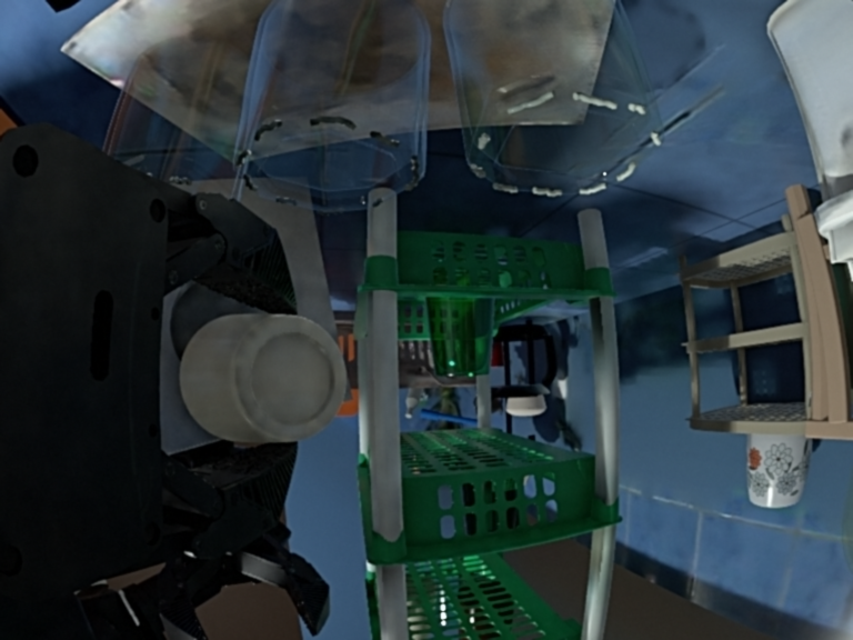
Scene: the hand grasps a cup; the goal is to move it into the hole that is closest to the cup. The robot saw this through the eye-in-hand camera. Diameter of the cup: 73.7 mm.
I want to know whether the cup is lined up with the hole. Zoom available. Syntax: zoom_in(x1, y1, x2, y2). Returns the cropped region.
zoom_in(0, 190, 420, 610)
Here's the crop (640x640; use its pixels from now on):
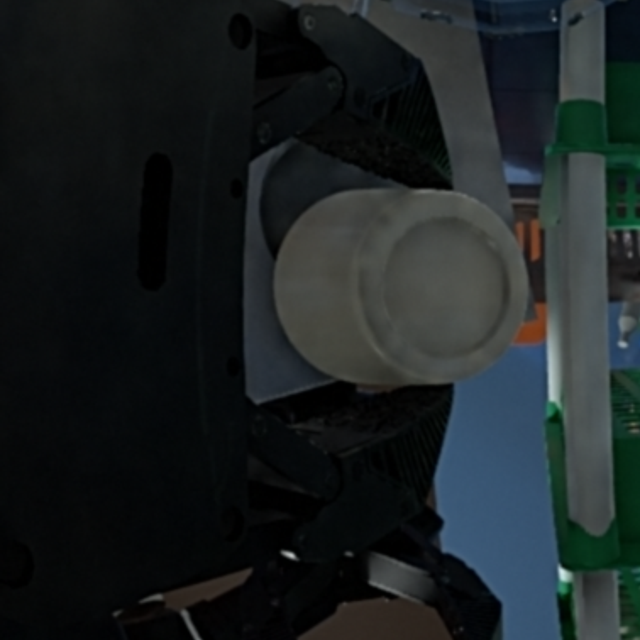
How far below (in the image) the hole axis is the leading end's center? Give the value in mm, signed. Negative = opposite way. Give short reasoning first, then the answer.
Leading end at (367, 286), hole at (353, 206)
Gap along the axis ≈ 8.9 mm
Pushed straight in, it lands at (363, 286)
Its miss has a component of 79.0 px toward the bottom of the picture
Scale that way ≈ 2.53 px/mm
Offset = 79.0 / 2.53 = 31.2 mm
Final answer: 31.2
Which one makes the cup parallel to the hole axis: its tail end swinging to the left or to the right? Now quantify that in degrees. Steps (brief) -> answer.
Leading end at (367, 286)
50 mm back along its center line: (409, 287)
If it were straight, that would be at (398, 286)
The difference has a component of 11.6 px to the right
At about 3.09 px/mm, that's 11.6 / 3.09 = 3.8 mm
Its tail end leans asin(3.8 / 50) = 4° that way, so its leading end points to the left
Final answer: Left, 4°
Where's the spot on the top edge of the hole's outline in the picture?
(362, 113)
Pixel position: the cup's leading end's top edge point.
(372, 190)
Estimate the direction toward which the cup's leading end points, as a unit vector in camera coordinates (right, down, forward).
[-0.67, 0.13, 0.73]
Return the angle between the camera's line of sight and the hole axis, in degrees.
12°
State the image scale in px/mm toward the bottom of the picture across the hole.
2.5
